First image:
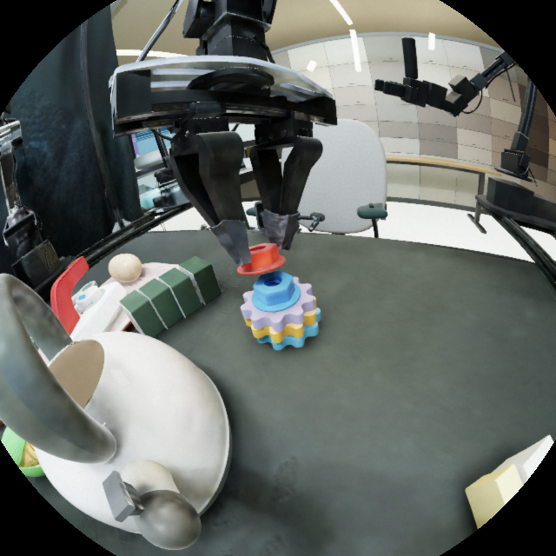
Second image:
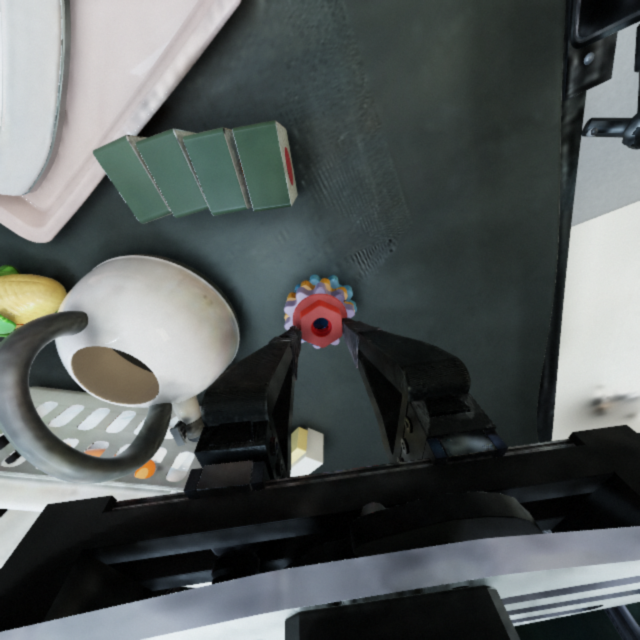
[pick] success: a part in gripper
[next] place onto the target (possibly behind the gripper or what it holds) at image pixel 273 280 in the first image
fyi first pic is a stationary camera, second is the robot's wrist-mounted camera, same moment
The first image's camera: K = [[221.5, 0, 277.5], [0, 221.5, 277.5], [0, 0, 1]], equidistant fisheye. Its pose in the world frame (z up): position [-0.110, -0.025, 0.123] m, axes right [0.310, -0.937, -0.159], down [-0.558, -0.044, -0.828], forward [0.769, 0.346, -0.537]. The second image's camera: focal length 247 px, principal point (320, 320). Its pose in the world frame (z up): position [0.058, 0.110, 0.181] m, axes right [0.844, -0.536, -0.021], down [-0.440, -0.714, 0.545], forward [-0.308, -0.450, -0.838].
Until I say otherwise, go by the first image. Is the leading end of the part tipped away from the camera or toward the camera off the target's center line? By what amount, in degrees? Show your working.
If it were straight, the part would be seen about 61° from end-on
It's seen about 73° from end-on
Its tail end leans 73 - 61 = 12° away from the camera, so its leading end points toward the camera
Answer: Toward, 12 degrees
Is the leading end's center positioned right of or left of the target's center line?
Left
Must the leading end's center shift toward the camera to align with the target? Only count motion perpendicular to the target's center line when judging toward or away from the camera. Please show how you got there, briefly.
The first image: leading end at (261, 266), target at (273, 280)
The second image: leading end at (320, 319), target at (317, 331)
Let g be the gap along the axis, d the offset away from the first image's camera, and s the offset to the right in the first image
s ≈ -5.4 mm
In the first image it looks 11.7 mm out along the axis: 0.84 g + 0.54 d + 0.01 s = 11.7
In the second image it looks -7.8 mm out along the axis: 0.58 g - 0.72 d + 0.38 s = -7.8
Solving: g = 5.8 mm, d = 12.7 mm
Answer: Yes
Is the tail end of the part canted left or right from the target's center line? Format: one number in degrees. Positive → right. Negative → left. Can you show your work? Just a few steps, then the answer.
Leading end at (261, 266)
10 mm back along its center line: (258, 252)
If it were straight, that would be at (258, 253)
The difference has a component of 0.2 px left
At about 1.47 px/mm, that's 0.2 / 1.47 = 0.1 mm
Its tail end leans asin(0.1 / 10) = 1° that way, so its leading end points right
Answer: -1
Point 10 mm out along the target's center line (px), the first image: (270, 267)
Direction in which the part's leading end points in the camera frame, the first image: [0.20, 0.91, 0.35]
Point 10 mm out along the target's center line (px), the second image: (317, 340)
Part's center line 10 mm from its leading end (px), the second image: (321, 325)
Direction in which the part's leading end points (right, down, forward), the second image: [-0.07, -0.38, 0.92]
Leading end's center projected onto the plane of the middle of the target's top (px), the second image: (320, 314)
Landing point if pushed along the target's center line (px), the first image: (263, 272)
